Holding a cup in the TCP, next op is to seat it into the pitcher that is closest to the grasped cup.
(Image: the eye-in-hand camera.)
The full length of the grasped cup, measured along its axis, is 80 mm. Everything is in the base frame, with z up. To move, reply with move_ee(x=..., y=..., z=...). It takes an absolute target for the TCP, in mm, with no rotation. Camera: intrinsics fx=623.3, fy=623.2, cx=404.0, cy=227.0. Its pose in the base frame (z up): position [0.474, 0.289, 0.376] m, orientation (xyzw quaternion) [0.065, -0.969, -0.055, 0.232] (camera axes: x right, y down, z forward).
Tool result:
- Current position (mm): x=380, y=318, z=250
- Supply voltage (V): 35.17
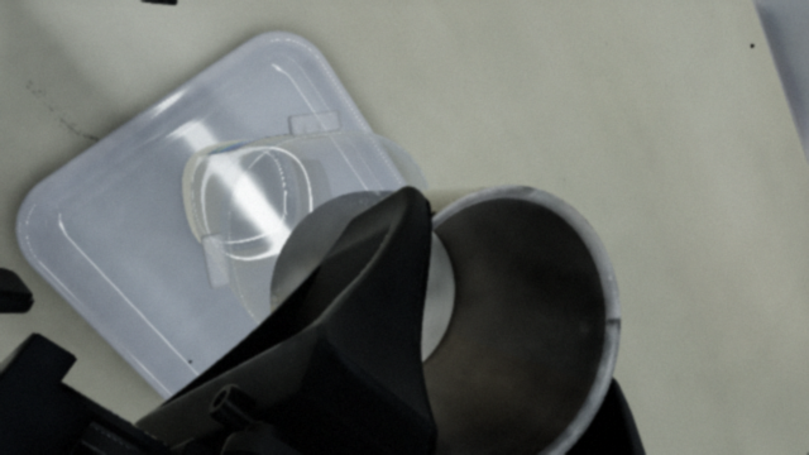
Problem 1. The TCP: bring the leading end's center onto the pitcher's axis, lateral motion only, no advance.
move_ee(x=389, y=302, z=250)
